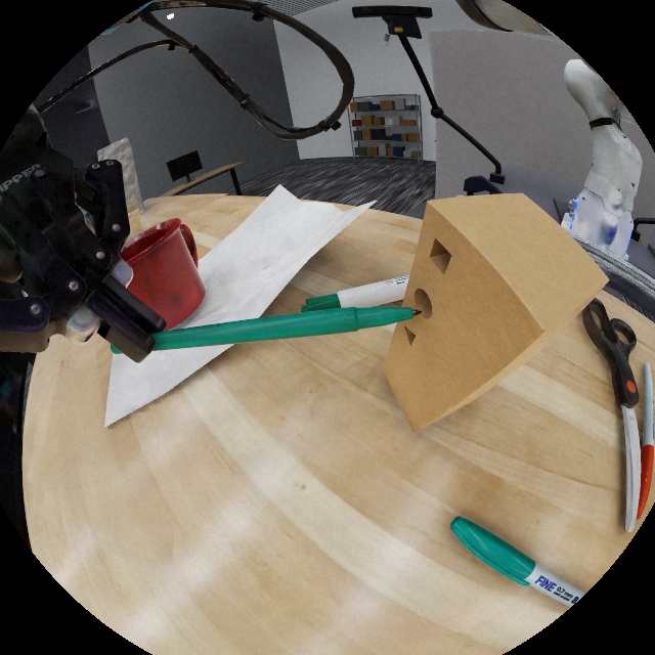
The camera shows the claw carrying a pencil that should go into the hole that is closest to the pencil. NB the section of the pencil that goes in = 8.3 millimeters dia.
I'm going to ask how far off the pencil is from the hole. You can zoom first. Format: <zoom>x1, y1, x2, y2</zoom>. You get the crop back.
<zoom>300, 220, 450, 370</zoom>
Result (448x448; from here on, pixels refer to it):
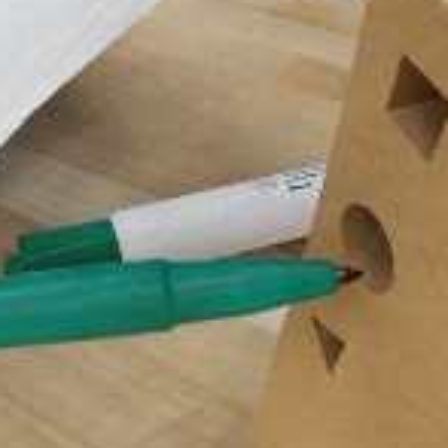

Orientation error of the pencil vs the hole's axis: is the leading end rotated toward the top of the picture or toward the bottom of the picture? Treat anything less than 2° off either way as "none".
down

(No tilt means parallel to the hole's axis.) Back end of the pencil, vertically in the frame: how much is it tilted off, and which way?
13.4°, up

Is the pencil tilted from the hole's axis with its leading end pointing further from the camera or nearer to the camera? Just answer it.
nearer

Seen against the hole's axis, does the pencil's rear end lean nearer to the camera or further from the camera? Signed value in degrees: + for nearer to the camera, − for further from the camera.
-17.1
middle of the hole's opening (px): (366, 249)
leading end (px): (362, 274)
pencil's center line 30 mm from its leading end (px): (90, 303)
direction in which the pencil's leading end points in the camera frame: [0.98, -0.10, -0.18]
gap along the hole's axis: 0.2 mm
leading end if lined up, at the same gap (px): (364, 249)
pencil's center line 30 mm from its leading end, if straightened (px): (103, 366)
